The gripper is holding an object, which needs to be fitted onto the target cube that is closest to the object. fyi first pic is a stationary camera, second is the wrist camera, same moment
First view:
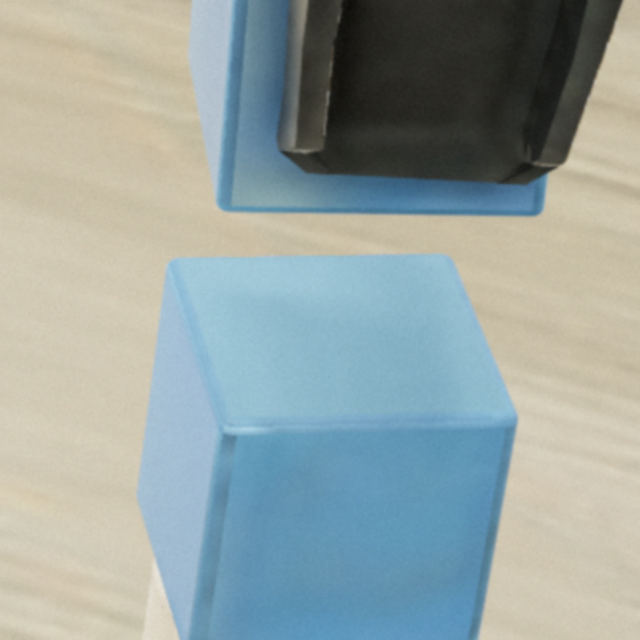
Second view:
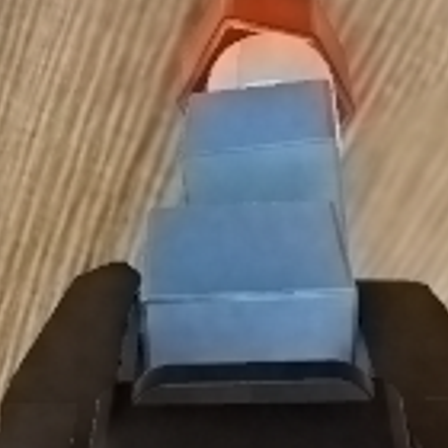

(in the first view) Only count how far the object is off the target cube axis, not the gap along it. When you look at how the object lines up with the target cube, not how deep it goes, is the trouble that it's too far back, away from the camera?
No
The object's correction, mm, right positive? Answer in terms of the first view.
0.9 mm
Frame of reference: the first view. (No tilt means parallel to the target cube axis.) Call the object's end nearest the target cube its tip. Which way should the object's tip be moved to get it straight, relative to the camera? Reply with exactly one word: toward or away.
away
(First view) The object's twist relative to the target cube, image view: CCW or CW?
CW
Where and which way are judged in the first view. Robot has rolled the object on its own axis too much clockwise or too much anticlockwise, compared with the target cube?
clockwise
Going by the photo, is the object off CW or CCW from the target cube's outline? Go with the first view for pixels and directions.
It's off 7° CW.
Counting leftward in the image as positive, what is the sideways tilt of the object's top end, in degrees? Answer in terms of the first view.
3°
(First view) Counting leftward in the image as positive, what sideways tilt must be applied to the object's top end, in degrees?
-3°
